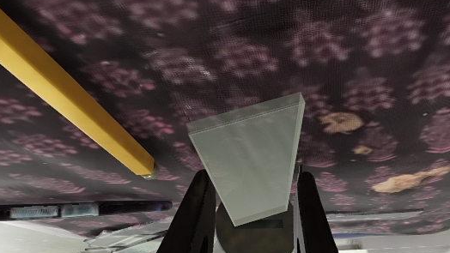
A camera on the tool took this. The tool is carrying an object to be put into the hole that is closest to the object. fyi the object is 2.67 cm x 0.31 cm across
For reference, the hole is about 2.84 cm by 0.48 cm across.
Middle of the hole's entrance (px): [258, 224]
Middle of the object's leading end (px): [260, 215]
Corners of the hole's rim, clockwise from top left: [232, 220], [282, 219], [283, 228], [232, 229]
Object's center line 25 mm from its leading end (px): [258, 202]
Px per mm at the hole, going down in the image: 1.8
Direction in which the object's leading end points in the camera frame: [0.04, 0.42, 0.91]
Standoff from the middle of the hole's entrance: 19.6 mm
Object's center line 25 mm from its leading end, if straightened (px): [273, 201]
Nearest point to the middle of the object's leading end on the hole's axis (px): [266, 215]
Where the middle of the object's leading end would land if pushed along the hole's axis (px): [251, 224]
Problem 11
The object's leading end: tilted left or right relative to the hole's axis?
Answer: Right
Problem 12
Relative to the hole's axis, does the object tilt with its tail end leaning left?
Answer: Yes
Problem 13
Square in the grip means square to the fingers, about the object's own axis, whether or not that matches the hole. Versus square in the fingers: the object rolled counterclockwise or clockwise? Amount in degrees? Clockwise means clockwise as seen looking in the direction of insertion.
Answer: 17 deg counterclockwise
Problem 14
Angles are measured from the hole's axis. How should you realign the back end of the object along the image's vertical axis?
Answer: Tilt it up
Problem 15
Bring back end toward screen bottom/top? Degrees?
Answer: Toward screen top, 2°
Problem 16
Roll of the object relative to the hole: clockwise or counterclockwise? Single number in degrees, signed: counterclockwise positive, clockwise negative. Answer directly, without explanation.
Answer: +13
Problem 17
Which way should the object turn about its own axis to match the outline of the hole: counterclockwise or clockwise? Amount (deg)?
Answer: 13 deg clockwise
